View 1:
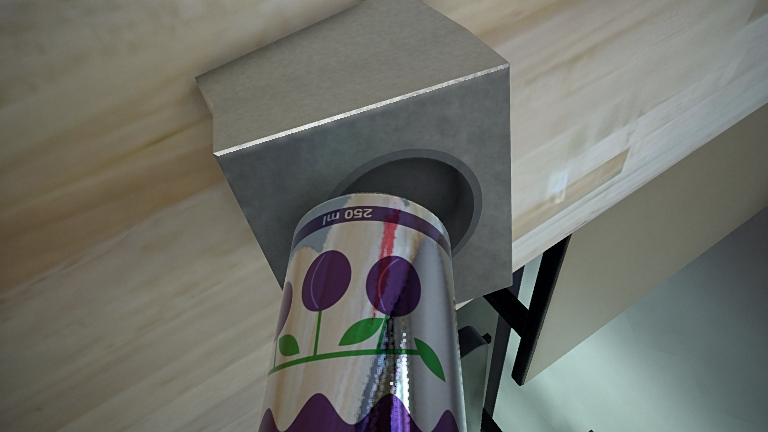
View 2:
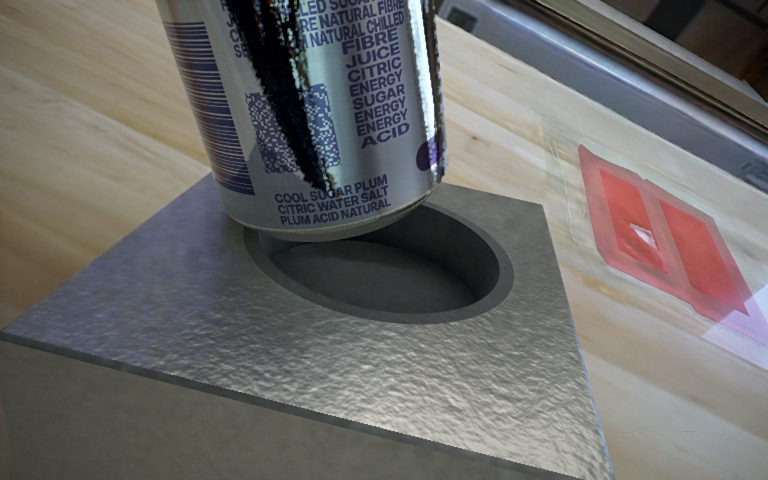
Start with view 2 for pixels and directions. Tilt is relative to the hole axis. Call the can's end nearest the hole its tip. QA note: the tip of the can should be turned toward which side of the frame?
Left
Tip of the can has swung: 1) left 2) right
2
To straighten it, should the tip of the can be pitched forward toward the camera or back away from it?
The tip should be pitched forward toward the camera.
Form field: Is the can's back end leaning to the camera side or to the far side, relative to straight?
The back end leans 4.0° to the camera side.
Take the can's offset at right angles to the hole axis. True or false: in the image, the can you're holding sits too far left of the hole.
True
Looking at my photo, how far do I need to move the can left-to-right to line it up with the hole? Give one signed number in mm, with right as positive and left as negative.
+11.7 mm
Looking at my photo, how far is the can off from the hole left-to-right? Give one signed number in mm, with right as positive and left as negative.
-11.7 mm
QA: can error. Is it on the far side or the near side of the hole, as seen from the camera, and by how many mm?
Far side, 6.8 mm
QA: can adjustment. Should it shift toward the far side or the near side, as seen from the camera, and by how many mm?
Near side, 6.8 mm
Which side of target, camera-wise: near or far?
Far.
